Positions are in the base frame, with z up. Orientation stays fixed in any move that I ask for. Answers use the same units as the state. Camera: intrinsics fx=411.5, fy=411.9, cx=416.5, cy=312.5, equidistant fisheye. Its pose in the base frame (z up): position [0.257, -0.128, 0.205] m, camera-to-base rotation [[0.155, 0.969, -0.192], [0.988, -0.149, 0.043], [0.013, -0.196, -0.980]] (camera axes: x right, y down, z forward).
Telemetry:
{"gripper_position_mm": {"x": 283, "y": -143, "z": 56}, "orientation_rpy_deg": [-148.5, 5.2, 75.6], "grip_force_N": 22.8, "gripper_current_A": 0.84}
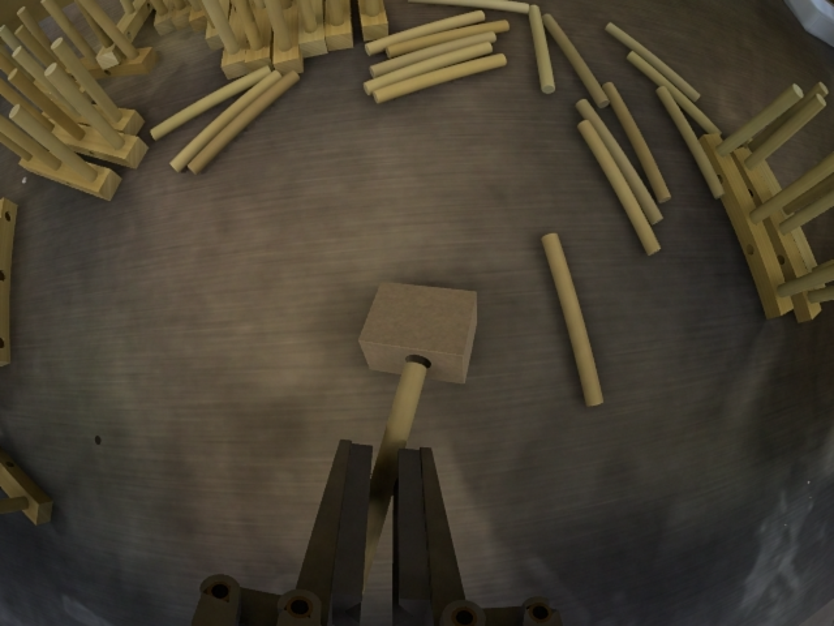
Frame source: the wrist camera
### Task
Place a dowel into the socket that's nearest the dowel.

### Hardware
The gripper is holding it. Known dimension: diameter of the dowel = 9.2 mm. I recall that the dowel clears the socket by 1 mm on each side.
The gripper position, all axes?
{"x": 283, "y": -143, "z": 56}
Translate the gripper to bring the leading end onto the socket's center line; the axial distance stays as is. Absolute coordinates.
{"x": 284, "y": -143, "z": 54}
